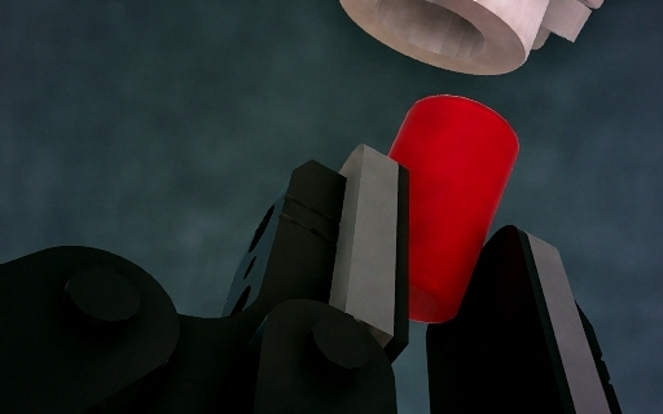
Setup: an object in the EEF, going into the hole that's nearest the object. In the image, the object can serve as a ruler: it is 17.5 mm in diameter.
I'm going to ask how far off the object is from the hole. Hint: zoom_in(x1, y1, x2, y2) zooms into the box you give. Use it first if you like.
zoom_in(253, 0, 663, 410)
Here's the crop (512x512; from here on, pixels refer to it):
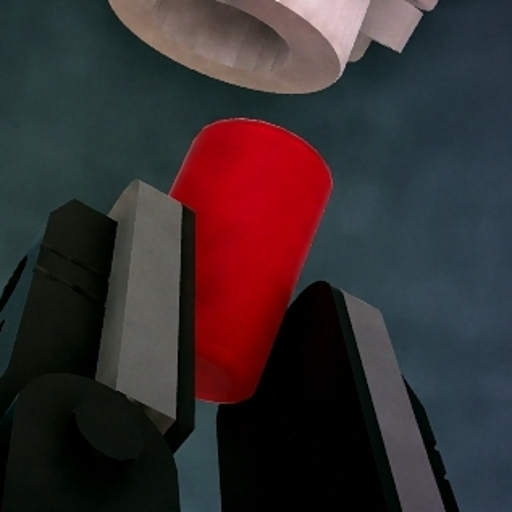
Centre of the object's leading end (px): (264, 160)
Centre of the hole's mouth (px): (221, 35)
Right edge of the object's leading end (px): (332, 188)
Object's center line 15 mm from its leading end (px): (221, 263)
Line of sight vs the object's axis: 58°
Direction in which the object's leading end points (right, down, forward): [0.40, -0.83, 0.39]

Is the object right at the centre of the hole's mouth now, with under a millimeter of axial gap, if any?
No
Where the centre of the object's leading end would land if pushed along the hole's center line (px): (302, 62)

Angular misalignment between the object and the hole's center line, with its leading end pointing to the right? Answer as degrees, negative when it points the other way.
2

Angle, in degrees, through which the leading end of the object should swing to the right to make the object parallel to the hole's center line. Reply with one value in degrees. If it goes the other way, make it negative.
-2

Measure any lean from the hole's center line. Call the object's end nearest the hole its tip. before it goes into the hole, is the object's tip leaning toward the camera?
no

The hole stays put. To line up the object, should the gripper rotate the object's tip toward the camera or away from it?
Rotate the tip 15° toward the camera.

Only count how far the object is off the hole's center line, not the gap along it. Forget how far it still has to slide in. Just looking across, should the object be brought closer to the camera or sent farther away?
farther away
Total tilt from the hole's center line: 15°
